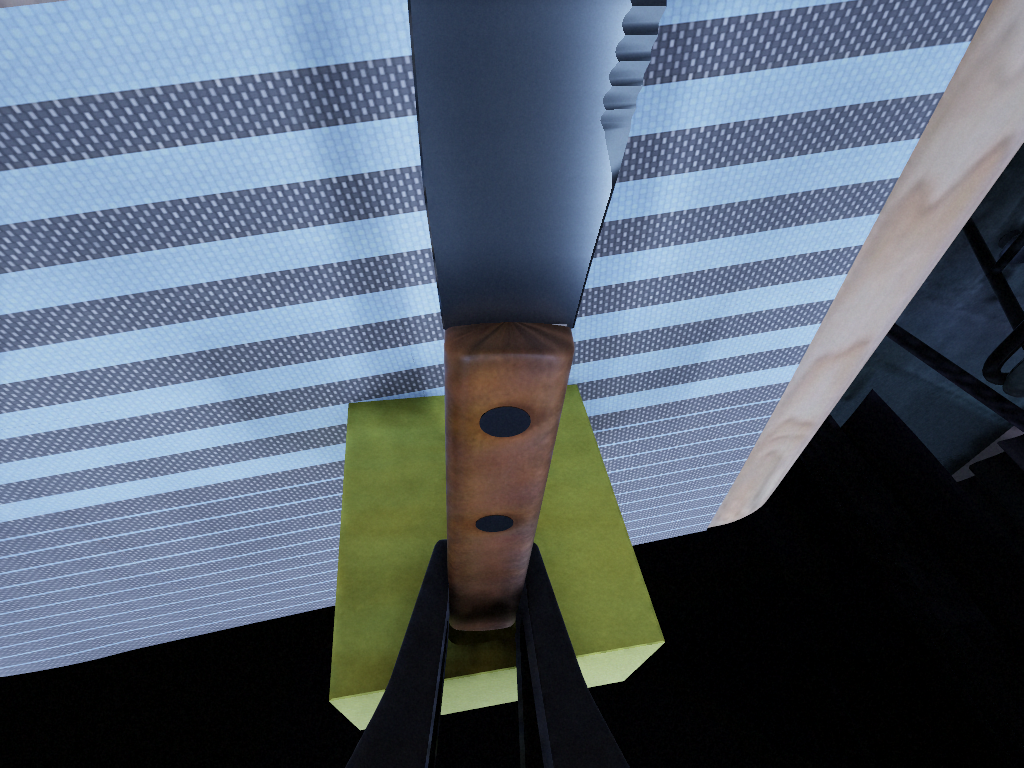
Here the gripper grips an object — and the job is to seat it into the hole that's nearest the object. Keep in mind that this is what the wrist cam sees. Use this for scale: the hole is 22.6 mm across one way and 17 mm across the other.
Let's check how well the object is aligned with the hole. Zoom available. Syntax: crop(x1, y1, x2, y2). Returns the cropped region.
crop(360, 440, 600, 680)
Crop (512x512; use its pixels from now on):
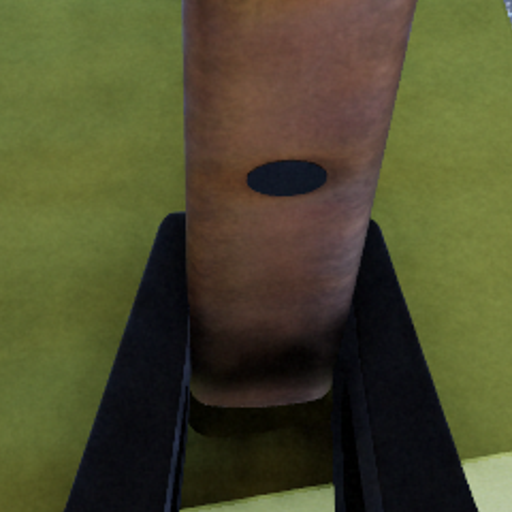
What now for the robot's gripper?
Roll the object 6° counterclockwise, as seen from its back end. Then guide it straight in.
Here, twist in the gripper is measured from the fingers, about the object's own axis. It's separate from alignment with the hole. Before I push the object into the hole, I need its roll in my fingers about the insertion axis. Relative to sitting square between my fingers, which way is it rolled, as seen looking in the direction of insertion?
Counterclockwise
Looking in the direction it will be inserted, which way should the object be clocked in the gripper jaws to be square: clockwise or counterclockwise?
Clockwise
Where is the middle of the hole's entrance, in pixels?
(271, 355)
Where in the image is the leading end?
(258, 360)
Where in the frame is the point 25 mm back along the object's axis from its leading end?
(264, 285)
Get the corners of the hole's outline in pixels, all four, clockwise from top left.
(174, 300), (347, 275), (373, 413), (185, 444)
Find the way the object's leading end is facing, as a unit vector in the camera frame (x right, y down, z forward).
[-0.07, 0.65, 0.75]
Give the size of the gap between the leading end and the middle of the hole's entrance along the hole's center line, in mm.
3.9
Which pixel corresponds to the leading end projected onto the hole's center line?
(272, 344)
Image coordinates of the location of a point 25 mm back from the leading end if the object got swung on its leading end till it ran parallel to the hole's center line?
(263, 280)
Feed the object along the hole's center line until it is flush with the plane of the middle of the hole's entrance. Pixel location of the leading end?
(257, 371)
